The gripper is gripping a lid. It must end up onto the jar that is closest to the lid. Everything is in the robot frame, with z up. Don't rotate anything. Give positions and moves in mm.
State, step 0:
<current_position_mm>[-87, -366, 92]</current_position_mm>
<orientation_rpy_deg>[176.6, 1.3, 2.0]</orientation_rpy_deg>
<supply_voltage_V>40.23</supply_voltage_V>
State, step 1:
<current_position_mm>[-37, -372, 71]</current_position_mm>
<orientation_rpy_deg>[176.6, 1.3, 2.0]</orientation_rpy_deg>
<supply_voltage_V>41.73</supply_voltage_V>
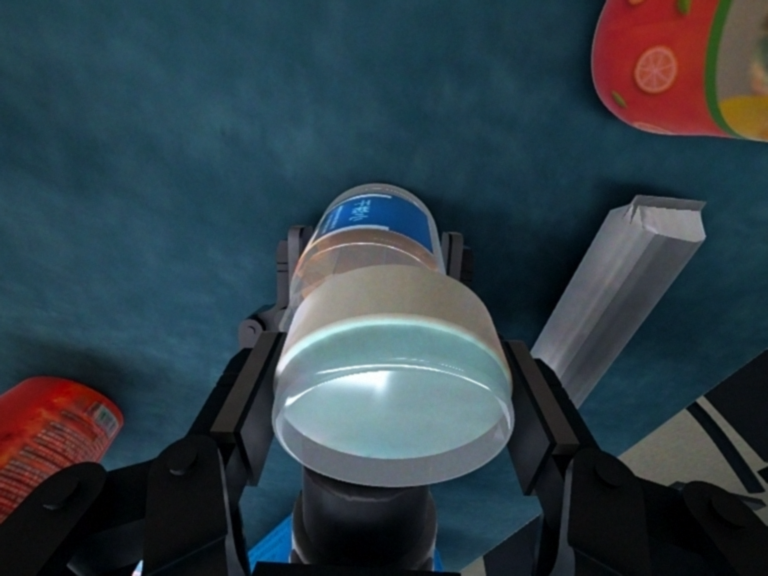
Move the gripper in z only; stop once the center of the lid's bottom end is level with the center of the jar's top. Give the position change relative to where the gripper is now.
[0, 0, -4]
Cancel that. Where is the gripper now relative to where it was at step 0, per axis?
[50, -6, -21]
